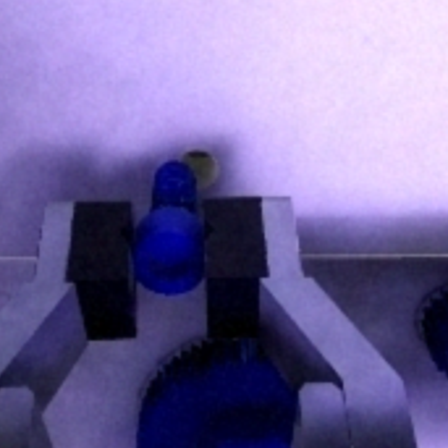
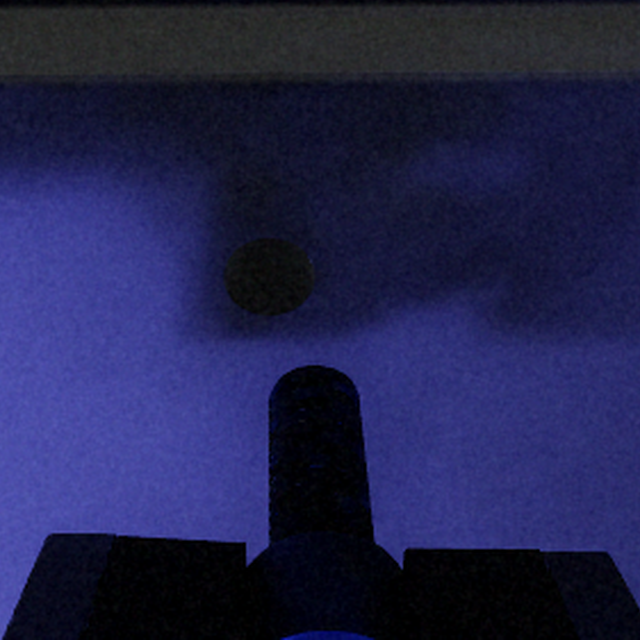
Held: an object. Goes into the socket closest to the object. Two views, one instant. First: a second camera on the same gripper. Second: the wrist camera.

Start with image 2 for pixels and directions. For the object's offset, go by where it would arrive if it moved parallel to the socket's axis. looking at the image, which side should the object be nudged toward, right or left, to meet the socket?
left
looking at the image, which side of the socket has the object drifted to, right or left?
right
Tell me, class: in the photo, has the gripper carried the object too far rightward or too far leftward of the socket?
It has carried it too far rightward.
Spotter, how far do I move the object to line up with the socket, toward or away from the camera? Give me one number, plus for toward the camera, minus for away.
+5 mm
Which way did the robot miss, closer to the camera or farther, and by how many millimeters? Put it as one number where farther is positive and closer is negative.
+5 mm
